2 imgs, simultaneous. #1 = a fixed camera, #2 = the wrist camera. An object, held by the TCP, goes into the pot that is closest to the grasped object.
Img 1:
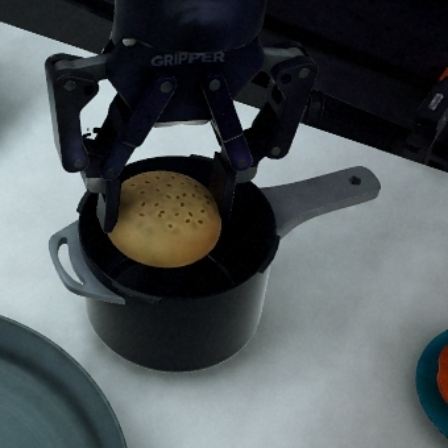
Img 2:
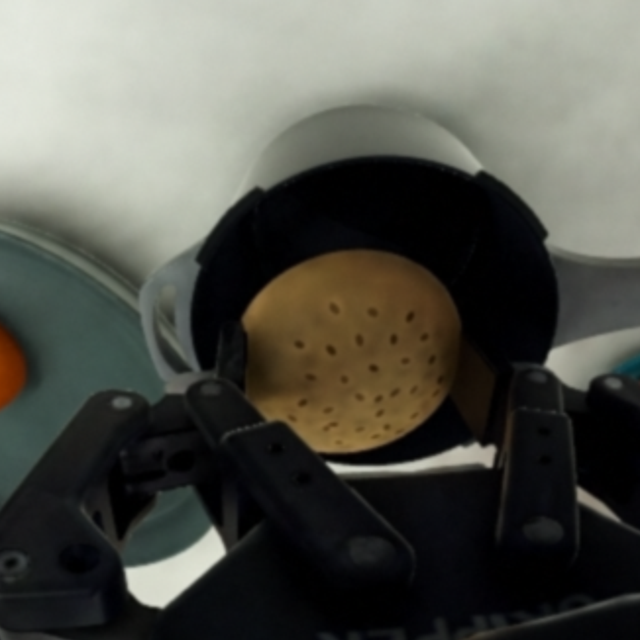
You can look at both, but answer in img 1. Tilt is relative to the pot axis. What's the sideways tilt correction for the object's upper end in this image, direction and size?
Left, 6°

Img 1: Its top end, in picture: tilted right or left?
right

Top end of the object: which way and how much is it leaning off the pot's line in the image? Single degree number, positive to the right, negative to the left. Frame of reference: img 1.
6°

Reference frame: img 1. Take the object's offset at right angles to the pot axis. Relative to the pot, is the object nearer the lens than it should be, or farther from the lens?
Nearer

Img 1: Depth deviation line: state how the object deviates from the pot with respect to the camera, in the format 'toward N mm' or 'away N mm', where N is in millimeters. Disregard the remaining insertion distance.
toward 4.4 mm

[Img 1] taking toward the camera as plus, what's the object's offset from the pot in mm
+4.4 mm

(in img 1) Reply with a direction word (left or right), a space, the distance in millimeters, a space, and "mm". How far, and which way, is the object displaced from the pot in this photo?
left 8.0 mm

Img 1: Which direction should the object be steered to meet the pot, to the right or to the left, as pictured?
It should be steered to the right.
